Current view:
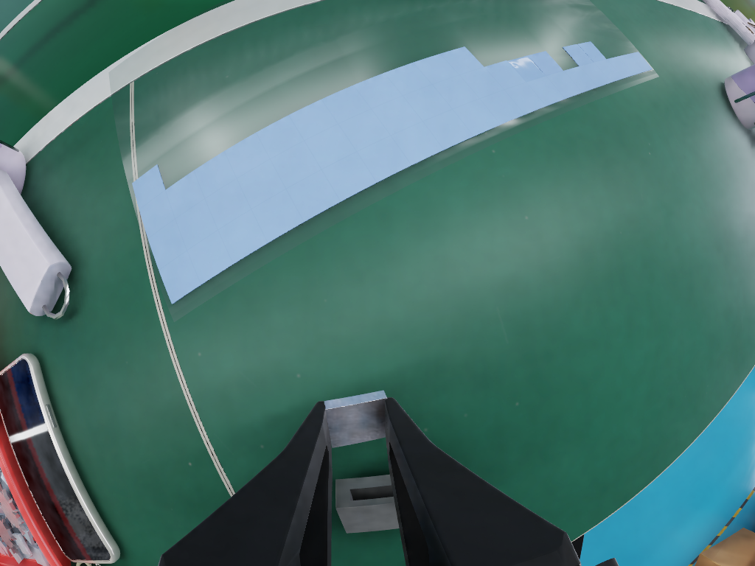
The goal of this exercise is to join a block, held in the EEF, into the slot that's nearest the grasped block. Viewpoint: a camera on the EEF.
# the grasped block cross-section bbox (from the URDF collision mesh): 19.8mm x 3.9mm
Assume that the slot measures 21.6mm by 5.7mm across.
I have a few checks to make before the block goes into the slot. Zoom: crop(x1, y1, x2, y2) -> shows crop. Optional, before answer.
crop(280, 380, 450, 550)
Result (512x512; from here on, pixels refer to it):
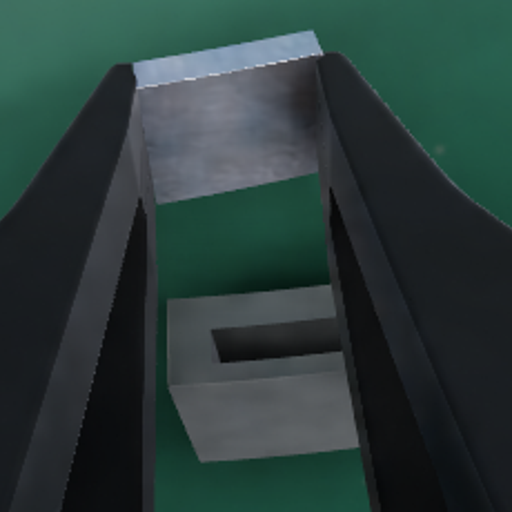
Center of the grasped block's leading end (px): (237, 176)
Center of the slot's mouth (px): (290, 339)
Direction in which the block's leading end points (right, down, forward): [0.02, 0.91, 0.42]
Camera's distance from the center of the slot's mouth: 14.6 cm
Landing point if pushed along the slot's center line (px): (264, 307)
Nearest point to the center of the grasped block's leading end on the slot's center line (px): (268, 212)
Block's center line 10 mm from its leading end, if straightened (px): (227, 123)
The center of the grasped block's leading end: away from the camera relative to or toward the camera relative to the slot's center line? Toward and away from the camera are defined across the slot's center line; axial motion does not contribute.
Away
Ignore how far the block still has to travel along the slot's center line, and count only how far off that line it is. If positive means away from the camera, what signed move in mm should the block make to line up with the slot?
-6.0 mm
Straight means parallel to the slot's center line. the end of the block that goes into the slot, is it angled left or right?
left
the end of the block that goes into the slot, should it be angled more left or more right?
right
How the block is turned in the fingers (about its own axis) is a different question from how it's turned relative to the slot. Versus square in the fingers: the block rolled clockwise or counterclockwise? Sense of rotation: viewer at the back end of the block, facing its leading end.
Counterclockwise
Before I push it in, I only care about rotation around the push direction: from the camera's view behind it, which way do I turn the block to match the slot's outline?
Clockwise
